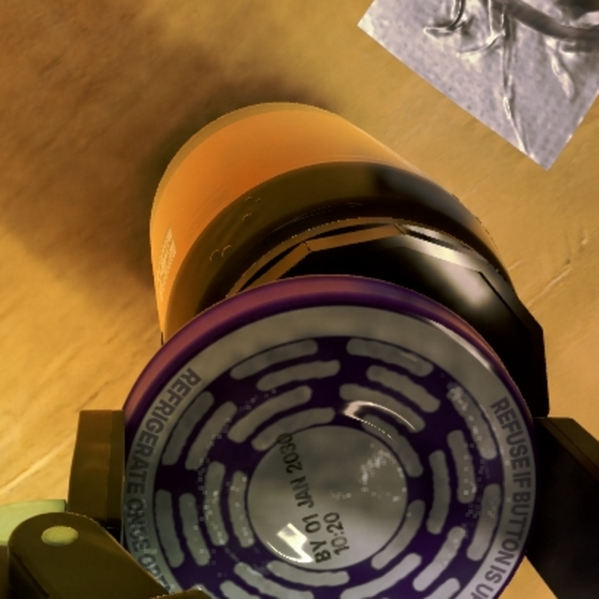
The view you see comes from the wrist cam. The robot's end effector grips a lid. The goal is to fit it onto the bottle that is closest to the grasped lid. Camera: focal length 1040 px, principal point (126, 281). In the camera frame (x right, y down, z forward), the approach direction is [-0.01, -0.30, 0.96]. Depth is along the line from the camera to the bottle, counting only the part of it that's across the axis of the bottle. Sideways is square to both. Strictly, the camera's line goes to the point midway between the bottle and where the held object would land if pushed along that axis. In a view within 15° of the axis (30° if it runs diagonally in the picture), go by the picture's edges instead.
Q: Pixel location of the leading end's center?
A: (317, 474)

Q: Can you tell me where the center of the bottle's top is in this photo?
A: (379, 401)

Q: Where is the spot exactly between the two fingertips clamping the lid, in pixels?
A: (311, 452)

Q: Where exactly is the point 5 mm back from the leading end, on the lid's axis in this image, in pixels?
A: (323, 489)

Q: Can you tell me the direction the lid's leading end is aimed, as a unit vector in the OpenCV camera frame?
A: [0.00, -0.28, 0.96]

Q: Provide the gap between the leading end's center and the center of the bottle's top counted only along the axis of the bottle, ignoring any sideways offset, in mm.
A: 16.1

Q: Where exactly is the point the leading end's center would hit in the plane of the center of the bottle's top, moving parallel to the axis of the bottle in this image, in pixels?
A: (300, 430)

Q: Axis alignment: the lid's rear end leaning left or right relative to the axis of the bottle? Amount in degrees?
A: 0°

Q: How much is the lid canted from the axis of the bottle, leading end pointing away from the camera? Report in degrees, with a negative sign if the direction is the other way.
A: +1
